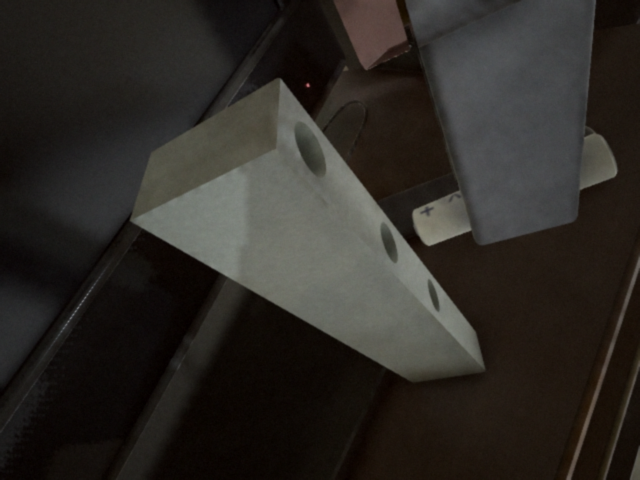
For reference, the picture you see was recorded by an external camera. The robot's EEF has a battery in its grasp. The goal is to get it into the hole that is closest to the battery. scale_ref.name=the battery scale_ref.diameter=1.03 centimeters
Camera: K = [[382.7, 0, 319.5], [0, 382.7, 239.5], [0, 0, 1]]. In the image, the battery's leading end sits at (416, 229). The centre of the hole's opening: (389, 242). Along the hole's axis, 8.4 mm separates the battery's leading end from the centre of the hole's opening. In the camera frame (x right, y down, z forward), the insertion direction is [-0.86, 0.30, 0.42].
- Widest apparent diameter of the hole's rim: 43 px
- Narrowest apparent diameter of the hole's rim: 12 px
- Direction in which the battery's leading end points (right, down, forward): [-0.82, 0.36, 0.45]
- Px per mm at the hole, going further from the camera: 1.0

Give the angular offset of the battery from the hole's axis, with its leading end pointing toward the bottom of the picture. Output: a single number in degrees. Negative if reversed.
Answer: 4
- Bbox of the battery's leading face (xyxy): [407, 212, 424, 247]

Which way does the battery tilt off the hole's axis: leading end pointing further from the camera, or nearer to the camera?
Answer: Further
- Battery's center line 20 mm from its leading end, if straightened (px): (494, 204)
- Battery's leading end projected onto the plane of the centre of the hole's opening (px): (387, 239)
